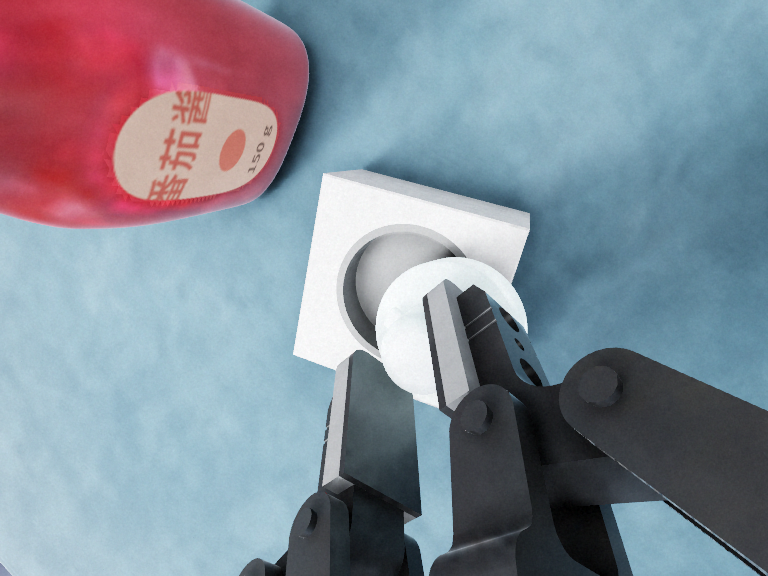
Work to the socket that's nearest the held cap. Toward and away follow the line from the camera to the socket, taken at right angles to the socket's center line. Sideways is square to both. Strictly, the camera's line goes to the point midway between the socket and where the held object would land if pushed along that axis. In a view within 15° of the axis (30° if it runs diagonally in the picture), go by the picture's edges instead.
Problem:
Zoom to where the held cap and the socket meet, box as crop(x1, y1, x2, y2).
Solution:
crop(290, 60, 730, 500)
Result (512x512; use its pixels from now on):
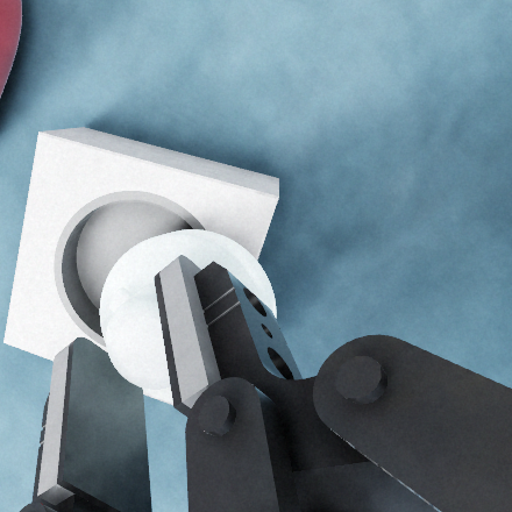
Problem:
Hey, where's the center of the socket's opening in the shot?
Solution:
[133, 277]
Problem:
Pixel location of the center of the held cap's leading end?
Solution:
[193, 308]
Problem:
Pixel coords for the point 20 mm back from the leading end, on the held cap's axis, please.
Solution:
[170, 327]
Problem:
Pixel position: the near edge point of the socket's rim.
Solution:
[172, 211]
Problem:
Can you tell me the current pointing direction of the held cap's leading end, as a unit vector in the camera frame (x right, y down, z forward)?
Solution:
[0.42, -0.14, 0.90]
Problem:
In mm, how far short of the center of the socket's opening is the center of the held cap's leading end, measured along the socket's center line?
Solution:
5.9 mm
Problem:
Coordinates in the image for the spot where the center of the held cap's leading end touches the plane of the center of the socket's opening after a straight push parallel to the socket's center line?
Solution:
[197, 301]
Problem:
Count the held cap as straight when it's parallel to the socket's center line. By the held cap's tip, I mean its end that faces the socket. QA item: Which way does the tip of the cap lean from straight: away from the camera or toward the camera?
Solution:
The tip leans 3° away from the camera.
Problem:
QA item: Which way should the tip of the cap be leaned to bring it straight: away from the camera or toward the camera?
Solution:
The tip should be leaned 3° toward the camera.
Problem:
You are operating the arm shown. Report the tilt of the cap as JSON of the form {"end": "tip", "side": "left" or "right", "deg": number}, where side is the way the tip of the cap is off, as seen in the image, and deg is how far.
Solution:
{"end": "tip", "side": "right", "deg": 10}
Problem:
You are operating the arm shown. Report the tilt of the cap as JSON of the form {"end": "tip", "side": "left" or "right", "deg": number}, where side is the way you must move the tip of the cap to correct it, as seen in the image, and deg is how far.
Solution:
{"end": "tip", "side": "left", "deg": 10}
